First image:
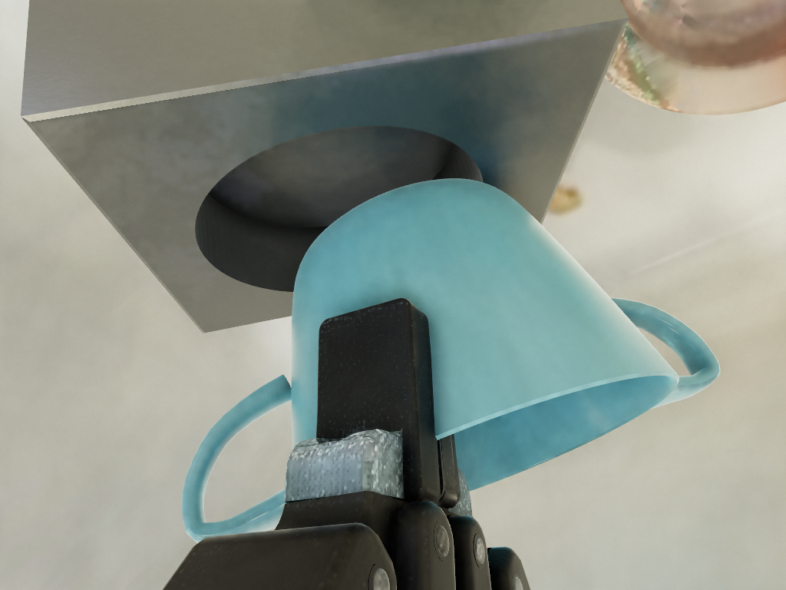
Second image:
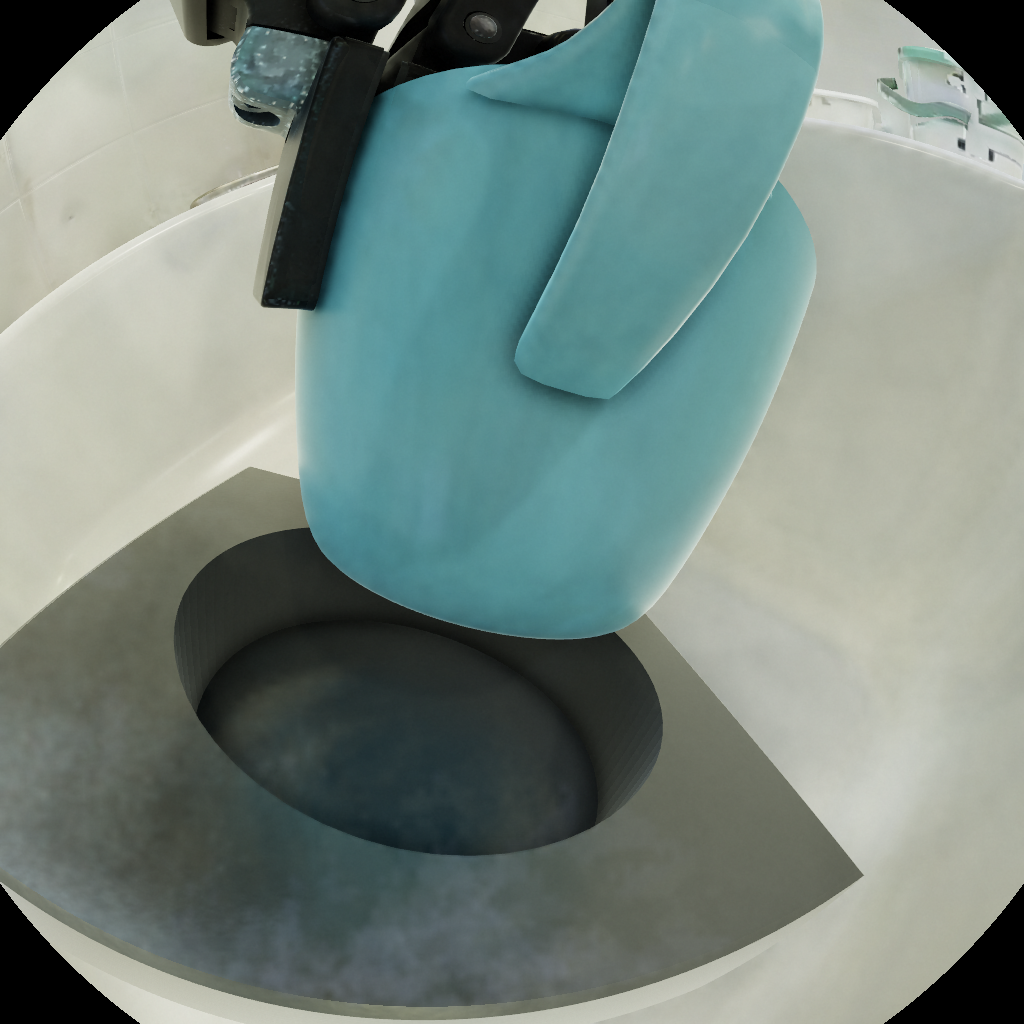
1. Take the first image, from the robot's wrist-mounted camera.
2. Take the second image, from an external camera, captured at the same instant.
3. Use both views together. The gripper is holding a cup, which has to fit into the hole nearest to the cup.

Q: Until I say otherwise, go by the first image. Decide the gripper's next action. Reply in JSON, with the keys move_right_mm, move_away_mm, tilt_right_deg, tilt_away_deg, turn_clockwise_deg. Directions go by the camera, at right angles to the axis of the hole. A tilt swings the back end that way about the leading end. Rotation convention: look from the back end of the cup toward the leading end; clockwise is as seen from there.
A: {"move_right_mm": -15.5, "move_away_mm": -9.4, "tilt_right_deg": -7, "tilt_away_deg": 1, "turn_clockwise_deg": 0}
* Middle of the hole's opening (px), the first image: (344, 225)
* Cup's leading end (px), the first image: (404, 248)
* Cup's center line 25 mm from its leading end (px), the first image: (433, 321)
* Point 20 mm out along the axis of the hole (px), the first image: (357, 287)
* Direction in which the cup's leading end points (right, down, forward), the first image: [-0.32, -0.85, 0.43]
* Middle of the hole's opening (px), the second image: (431, 628)
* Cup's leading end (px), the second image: (477, 563)
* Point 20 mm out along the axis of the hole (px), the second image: (462, 517)
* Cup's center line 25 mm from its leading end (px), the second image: (509, 439)
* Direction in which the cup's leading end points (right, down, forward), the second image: [-0.25, 0.96, 0.14]
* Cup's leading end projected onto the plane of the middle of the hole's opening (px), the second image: (468, 592)
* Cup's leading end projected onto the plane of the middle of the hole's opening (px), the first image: (399, 230)
